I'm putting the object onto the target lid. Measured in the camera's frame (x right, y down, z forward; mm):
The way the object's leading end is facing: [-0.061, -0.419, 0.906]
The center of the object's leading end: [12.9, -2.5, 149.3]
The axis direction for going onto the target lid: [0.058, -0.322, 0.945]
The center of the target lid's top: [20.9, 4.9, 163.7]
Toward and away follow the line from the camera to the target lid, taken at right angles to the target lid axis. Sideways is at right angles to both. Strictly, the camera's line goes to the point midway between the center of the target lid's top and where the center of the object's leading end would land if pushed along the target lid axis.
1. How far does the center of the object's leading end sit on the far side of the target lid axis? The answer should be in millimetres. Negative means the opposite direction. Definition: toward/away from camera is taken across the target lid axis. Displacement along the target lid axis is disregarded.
-13

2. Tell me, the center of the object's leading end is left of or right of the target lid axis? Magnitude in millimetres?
left, 5 mm

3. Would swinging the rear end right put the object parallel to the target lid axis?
no

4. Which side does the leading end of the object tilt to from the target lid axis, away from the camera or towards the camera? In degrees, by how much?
towards, 7°
